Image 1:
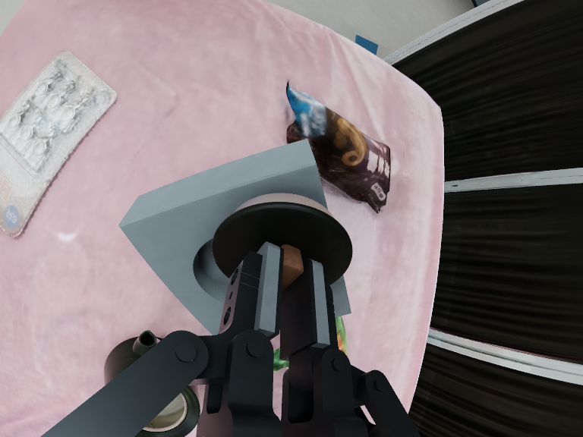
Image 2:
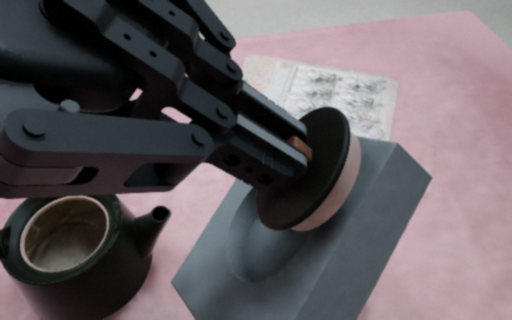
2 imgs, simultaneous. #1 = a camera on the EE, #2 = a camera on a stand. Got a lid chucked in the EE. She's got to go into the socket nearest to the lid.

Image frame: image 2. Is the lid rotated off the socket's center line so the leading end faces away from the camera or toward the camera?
toward
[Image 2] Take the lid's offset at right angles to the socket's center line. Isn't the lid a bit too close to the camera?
Yes
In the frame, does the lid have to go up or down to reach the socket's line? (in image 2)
It has to go down in the frame.
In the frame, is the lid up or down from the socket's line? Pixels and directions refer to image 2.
It's up from the line in the frame.
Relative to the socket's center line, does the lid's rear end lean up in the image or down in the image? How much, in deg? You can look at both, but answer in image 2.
down, 5°
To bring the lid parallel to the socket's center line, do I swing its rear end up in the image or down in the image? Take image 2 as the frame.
up
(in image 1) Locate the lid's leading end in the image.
(282, 236)
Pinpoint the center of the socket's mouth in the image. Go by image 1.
(250, 275)
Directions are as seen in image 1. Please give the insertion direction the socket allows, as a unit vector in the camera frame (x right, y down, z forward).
[-0.07, -0.59, 0.81]
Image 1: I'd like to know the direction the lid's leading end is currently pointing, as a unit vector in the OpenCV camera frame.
[0.02, -0.68, 0.74]
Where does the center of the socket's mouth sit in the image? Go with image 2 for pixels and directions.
(268, 219)
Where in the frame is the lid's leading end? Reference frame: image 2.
(319, 179)
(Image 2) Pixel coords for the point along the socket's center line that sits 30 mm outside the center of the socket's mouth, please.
(225, 191)
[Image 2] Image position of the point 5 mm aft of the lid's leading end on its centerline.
(310, 174)
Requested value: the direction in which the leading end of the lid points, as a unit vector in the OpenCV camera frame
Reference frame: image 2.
[0.80, 0.46, 0.39]
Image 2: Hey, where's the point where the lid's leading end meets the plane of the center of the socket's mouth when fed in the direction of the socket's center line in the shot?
(328, 186)
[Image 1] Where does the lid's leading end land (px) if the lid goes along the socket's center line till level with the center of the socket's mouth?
(282, 227)
